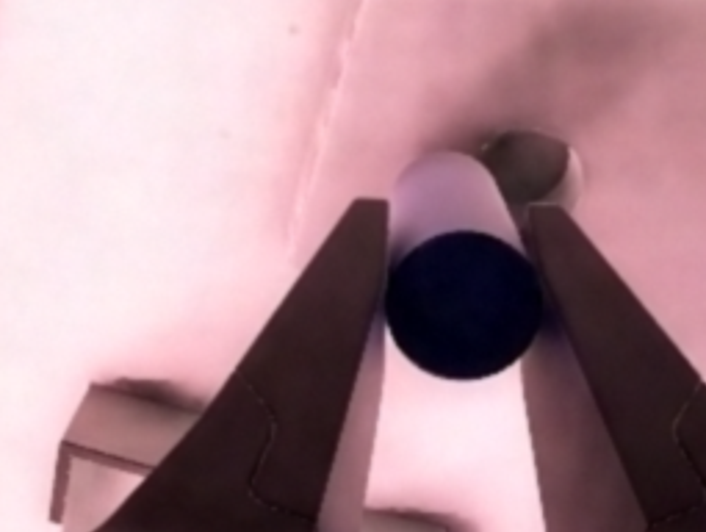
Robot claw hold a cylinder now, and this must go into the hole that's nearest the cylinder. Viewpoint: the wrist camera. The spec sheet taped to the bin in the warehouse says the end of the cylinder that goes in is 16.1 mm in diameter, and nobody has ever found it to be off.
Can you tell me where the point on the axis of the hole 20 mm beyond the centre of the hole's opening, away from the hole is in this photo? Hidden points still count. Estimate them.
(541, 231)

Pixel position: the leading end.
(444, 204)

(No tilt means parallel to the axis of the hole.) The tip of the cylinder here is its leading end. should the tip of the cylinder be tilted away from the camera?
no

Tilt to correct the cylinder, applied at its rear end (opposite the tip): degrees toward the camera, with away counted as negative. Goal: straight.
-8°

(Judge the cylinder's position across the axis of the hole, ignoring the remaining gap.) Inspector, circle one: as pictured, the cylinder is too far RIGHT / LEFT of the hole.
Left

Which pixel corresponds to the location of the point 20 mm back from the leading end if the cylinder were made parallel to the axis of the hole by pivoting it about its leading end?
(449, 258)

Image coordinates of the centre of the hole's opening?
(526, 182)

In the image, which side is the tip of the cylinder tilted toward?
Left

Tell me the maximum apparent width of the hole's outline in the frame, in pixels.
112

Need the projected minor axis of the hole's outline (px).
105

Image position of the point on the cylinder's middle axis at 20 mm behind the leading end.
(450, 237)

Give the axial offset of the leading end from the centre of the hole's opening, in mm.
4.8

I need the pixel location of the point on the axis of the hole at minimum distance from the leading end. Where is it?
(529, 193)

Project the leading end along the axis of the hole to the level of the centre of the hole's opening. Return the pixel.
(443, 194)

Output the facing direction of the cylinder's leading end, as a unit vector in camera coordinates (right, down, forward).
[-0.05, -0.21, 0.98]
